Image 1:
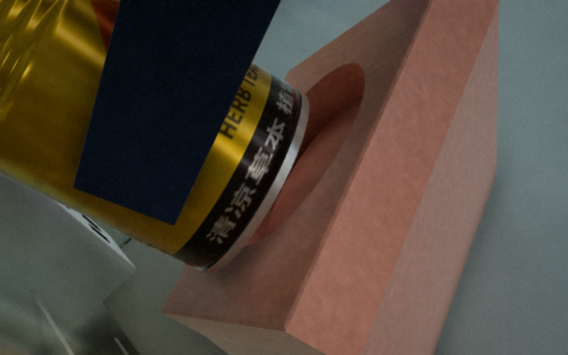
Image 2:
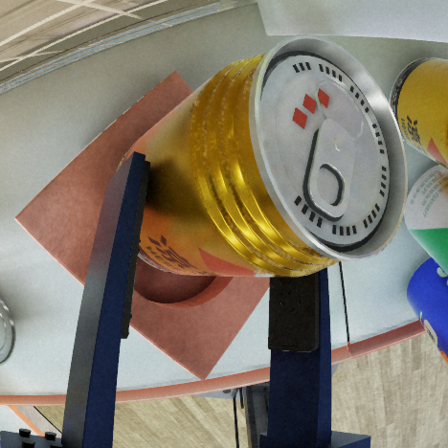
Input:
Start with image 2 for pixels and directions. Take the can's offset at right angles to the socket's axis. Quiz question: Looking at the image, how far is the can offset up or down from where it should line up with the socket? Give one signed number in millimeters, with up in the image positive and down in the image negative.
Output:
+15.3 mm
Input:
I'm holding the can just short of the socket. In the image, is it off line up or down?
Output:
up
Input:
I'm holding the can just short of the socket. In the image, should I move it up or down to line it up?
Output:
down
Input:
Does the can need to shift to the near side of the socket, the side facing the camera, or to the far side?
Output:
far
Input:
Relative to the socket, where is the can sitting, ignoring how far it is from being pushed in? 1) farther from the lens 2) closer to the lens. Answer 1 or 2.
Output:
2
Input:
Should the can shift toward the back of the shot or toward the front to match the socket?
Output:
Toward the back
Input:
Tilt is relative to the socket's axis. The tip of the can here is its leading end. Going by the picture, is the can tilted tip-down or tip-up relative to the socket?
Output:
tip-down
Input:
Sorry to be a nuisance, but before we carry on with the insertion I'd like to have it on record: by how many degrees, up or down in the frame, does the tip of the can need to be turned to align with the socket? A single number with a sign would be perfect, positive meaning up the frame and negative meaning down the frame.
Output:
+4°
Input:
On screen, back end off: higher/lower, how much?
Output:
Higher, 4°
